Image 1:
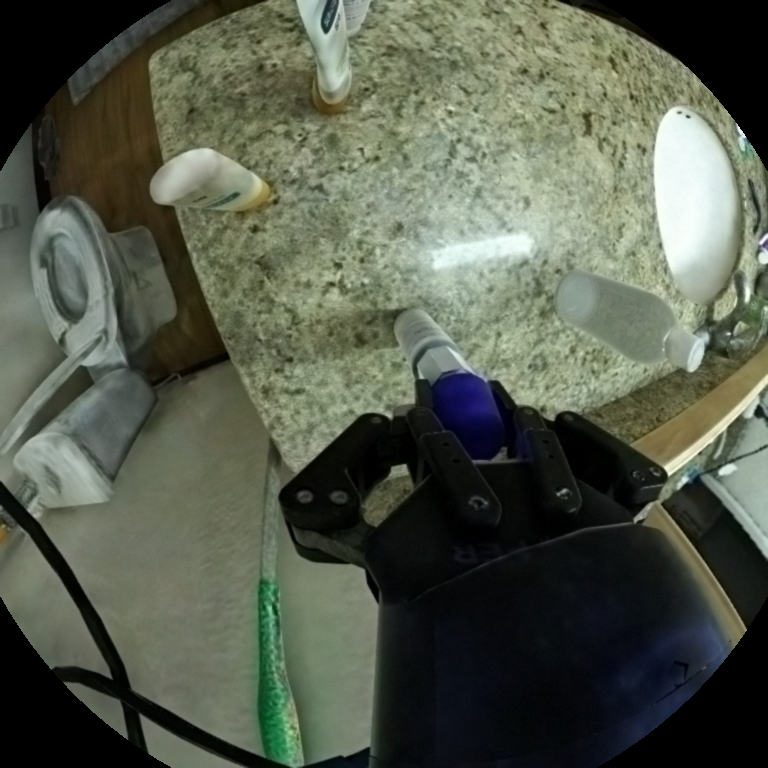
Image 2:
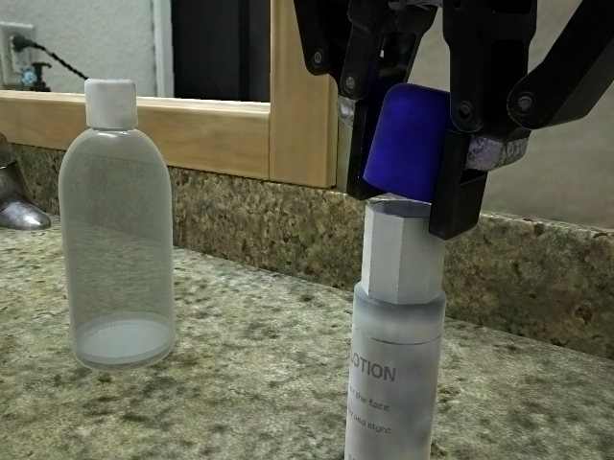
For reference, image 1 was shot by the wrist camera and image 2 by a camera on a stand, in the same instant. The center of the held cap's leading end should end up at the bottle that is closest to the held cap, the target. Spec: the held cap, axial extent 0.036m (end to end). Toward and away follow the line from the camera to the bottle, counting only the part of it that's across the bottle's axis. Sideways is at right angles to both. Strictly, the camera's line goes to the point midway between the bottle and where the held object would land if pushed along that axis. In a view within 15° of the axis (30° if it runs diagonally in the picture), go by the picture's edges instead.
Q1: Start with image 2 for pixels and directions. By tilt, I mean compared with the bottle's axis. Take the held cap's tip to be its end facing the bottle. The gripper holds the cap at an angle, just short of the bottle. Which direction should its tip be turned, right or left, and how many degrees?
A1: Right, 11 degrees

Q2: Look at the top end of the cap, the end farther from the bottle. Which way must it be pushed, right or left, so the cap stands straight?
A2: Left

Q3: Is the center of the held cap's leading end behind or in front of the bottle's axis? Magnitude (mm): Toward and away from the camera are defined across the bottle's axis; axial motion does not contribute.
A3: behind, 1.5 mm
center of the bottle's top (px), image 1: (455, 392)
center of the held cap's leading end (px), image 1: (459, 401)
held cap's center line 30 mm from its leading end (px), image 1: (468, 440)
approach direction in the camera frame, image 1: [-0.12, -0.47, 0.87]
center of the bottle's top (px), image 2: (406, 208)
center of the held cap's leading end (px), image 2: (410, 188)
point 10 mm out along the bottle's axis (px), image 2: (408, 181)
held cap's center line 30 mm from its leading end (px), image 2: (433, 107)
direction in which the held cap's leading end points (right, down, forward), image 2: [-0.21, 0.93, 0.31]
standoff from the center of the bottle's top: 7.3 mm
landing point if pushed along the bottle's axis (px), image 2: (409, 207)
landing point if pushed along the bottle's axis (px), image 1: (455, 394)
